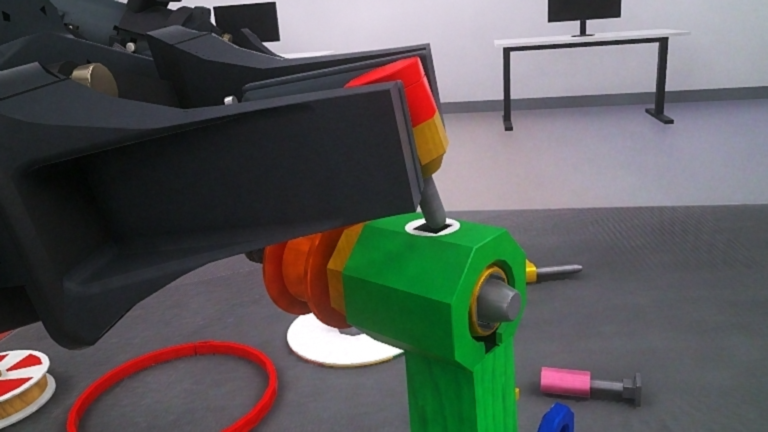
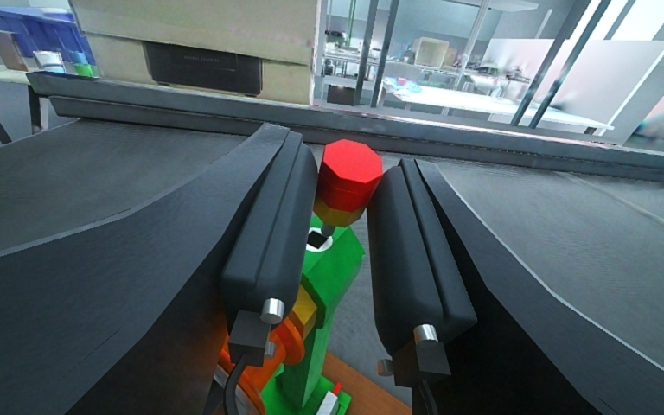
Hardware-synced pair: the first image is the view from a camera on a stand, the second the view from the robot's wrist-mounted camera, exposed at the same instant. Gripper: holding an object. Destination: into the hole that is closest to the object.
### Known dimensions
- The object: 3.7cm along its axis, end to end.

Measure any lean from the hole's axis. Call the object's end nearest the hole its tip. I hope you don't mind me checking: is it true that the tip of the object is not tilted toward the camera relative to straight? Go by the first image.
Yes
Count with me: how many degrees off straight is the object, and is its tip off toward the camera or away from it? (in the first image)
3 degrees, away from the camera.
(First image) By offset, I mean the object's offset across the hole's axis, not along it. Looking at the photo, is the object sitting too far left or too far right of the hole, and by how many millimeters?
Too far right, 1.5 mm
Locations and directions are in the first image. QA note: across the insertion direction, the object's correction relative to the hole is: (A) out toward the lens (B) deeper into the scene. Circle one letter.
B
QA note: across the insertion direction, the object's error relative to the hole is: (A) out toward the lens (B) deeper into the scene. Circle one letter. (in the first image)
A
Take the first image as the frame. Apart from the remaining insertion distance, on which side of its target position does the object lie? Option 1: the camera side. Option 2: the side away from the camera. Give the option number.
1
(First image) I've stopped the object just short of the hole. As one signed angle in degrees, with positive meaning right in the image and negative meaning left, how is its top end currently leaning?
-17°
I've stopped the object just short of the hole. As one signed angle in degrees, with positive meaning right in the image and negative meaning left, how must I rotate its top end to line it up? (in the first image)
17°
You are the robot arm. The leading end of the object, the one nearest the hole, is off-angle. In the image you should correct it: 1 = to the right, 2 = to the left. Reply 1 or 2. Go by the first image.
2
